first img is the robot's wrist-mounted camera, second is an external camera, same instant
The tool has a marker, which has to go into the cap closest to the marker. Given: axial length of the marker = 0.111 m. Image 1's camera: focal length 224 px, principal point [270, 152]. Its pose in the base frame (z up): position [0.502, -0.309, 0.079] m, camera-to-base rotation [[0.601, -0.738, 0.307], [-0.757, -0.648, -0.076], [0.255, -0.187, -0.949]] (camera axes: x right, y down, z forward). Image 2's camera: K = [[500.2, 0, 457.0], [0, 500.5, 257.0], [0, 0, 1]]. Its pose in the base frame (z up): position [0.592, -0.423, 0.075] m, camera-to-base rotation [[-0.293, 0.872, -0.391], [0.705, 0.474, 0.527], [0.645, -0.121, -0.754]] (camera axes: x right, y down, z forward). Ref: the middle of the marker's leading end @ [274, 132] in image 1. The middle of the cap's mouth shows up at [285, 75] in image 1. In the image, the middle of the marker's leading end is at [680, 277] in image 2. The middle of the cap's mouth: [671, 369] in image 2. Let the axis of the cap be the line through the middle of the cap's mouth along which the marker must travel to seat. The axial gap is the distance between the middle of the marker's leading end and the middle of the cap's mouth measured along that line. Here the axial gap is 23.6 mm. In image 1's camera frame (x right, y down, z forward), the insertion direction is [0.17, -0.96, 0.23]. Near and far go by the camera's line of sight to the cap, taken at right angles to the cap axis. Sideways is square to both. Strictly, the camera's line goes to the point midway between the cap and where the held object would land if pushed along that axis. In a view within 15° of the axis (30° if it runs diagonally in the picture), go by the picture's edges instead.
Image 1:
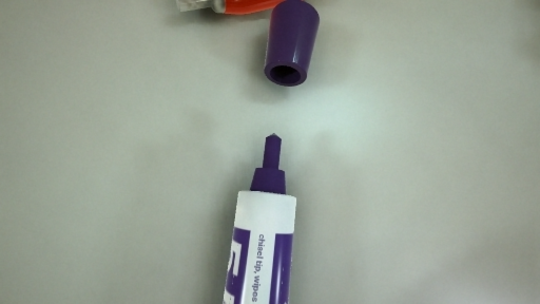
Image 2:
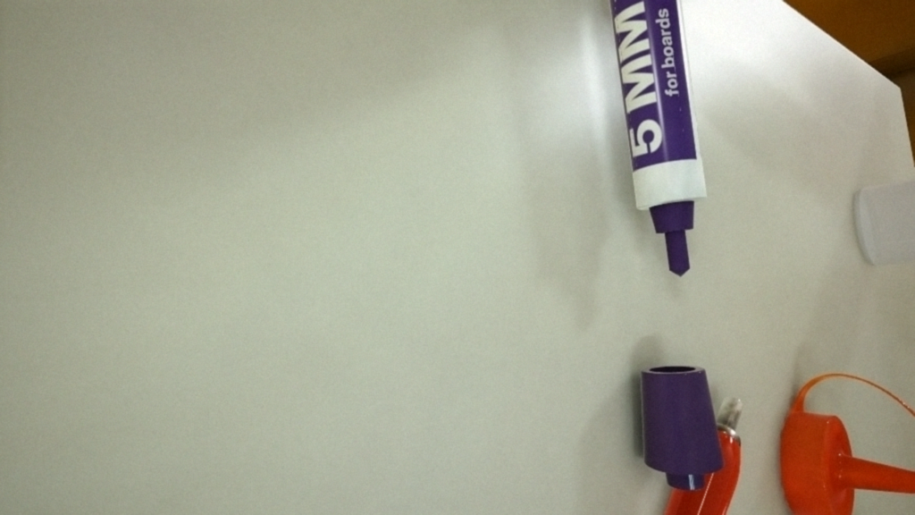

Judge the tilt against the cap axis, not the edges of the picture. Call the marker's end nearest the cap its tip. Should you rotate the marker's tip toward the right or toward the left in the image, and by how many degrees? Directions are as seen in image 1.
Toward the right, 3.8°
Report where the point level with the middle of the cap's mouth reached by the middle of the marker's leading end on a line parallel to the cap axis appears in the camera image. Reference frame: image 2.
[692, 369]
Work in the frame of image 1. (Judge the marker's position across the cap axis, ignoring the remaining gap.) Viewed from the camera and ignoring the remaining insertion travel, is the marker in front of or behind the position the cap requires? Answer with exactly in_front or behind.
in_front
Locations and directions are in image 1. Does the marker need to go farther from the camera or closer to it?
Farther from the camera, by 5 mm.
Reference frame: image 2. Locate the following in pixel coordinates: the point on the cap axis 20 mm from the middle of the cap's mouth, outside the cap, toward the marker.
[662, 292]
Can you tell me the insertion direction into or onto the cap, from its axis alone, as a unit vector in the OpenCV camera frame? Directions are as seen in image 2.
[0.08, 0.99, -0.10]
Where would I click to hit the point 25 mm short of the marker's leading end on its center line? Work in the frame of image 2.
[668, 181]
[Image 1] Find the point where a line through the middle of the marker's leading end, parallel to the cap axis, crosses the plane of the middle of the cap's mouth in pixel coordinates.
[286, 67]
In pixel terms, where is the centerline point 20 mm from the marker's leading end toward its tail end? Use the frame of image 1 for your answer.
[267, 197]
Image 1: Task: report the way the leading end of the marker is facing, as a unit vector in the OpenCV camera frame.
[0.11, -0.97, 0.24]
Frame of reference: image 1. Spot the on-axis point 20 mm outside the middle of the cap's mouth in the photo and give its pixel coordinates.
[275, 127]
